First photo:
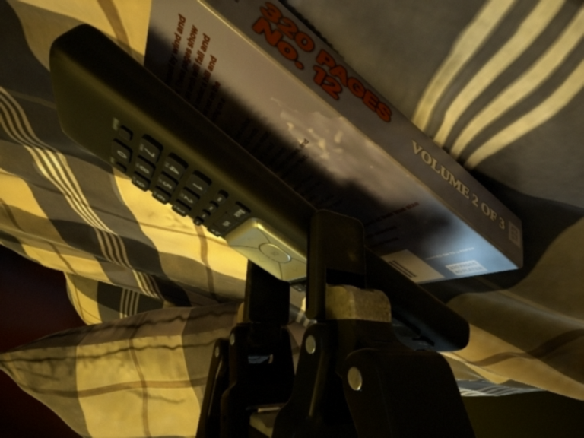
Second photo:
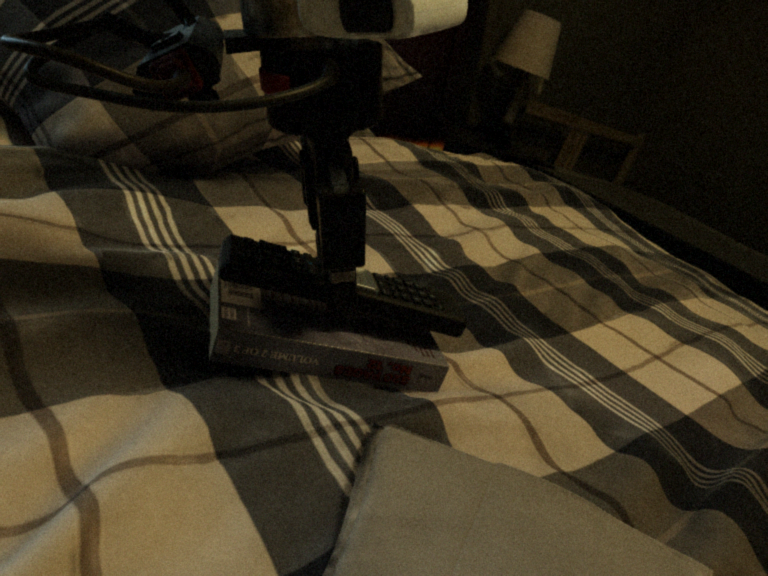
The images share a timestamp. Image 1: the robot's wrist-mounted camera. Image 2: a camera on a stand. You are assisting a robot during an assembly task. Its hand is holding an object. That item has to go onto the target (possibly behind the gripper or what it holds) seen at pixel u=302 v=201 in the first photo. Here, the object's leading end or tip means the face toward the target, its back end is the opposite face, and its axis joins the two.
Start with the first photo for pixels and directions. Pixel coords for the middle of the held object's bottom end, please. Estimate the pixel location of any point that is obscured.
[292, 216]

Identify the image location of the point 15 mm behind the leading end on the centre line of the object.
[279, 243]

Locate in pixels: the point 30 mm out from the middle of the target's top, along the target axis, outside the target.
[280, 252]

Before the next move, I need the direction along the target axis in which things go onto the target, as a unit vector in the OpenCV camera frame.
[0.35, -0.79, 0.50]

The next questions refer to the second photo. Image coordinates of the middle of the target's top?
[330, 310]

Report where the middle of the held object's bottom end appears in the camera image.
[342, 299]

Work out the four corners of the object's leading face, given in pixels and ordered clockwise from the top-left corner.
[220, 257], [442, 313], [456, 339], [219, 282]

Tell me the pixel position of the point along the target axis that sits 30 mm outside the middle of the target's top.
[342, 276]

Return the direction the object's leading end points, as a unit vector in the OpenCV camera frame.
[-0.36, 0.85, 0.37]

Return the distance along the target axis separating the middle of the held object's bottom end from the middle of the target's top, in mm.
14.7 mm

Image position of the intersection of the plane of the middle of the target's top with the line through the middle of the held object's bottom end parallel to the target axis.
[336, 315]

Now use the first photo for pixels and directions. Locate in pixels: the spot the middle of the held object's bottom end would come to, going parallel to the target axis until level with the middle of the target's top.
[303, 192]

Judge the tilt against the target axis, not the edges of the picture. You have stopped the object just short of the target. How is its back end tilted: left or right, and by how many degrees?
Left, 2°

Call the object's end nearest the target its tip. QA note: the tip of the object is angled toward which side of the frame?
Right

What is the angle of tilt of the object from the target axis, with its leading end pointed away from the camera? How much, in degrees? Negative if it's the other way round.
+1

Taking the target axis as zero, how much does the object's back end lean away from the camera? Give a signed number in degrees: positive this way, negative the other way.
-1

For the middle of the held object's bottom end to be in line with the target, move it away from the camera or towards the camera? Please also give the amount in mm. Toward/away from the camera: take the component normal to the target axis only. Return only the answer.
away, 7.3 mm

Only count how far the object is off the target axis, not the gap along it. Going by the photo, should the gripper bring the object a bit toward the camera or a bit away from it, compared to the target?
A bit away from the camera, 7.3 mm.

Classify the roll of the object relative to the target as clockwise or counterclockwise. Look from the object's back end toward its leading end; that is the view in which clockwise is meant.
clockwise

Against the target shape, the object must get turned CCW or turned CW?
CCW

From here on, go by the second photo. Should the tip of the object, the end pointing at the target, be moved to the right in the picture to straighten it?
Yes

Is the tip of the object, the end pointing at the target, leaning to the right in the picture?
No
